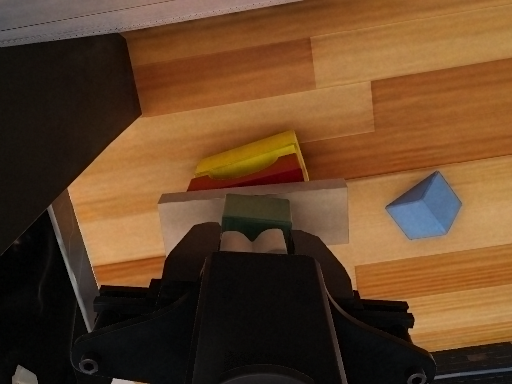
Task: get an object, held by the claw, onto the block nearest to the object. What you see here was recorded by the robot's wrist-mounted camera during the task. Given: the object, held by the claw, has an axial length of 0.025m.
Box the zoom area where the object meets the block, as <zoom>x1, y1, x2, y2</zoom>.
<zoom>190, 180, 320, 310</zoom>
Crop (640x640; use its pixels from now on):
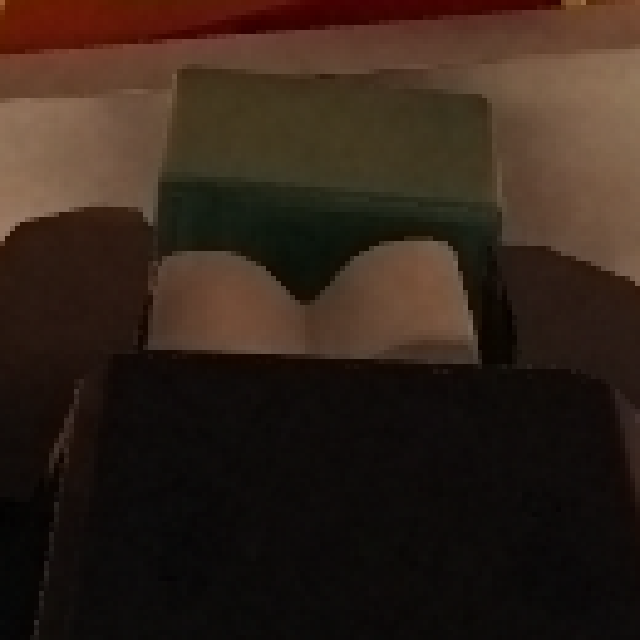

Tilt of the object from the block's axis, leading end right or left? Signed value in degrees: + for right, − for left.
-1

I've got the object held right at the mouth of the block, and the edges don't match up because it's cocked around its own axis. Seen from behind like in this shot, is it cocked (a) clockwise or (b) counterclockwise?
b

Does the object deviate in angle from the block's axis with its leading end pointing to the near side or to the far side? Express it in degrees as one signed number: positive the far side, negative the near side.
8

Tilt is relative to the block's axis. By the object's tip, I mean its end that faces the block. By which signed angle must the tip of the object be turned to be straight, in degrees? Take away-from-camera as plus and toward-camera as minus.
-8°

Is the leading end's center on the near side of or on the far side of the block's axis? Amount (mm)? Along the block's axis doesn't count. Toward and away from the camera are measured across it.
near side, 0.4 mm

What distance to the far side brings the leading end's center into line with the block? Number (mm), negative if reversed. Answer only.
0.4
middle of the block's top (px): [312, 351]
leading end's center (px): [310, 385]
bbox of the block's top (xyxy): [128, 177, 504, 516]
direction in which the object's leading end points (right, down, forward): [-0.02, -0.21, 0.98]
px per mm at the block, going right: 11.8
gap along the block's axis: 6.8 mm
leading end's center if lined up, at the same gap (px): [312, 389]
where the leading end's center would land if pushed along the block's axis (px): [310, 347]
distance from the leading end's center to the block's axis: 0.4 mm
